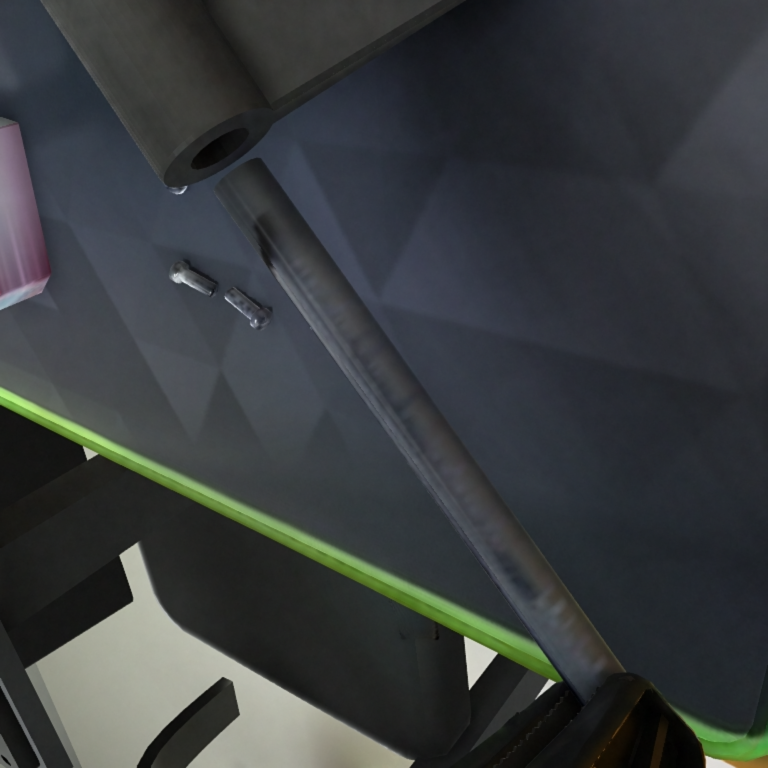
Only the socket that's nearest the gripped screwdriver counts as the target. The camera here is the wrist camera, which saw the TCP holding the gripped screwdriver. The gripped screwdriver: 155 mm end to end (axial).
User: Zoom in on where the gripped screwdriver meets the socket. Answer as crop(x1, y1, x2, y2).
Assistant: crop(130, 90, 380, 340)
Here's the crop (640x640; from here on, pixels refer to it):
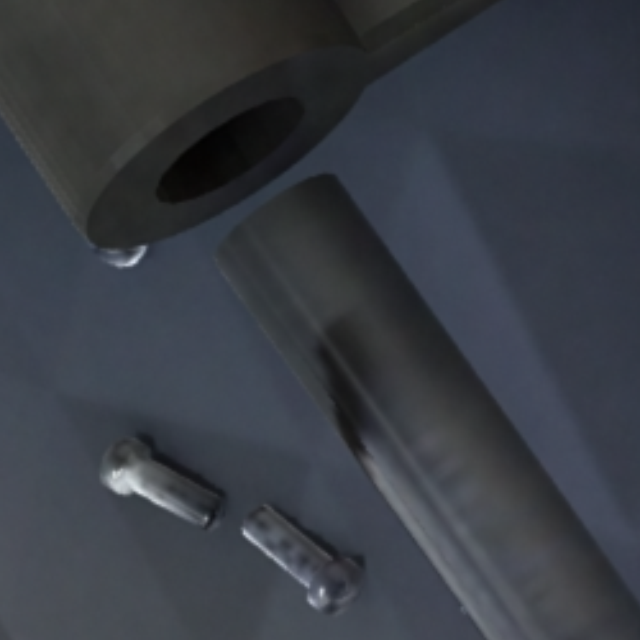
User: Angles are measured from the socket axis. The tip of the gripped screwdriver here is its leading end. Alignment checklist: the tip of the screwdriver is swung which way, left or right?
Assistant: left
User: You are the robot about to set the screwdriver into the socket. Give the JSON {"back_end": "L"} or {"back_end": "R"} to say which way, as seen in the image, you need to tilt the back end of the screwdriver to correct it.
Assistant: {"back_end": "L"}
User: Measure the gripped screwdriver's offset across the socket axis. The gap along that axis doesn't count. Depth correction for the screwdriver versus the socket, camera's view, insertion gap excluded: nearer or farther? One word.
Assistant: nearer
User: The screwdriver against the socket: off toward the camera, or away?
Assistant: away
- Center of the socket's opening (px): (231, 151)
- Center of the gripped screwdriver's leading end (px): (275, 218)
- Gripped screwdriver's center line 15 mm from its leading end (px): (458, 475)
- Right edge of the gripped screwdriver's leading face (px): (336, 175)
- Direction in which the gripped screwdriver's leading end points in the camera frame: [-0.58, -0.81, -0.05]
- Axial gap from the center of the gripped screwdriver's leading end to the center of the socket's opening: 2 mm
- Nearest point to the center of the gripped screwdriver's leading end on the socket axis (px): (260, 195)
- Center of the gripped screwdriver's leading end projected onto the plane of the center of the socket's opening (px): (247, 176)
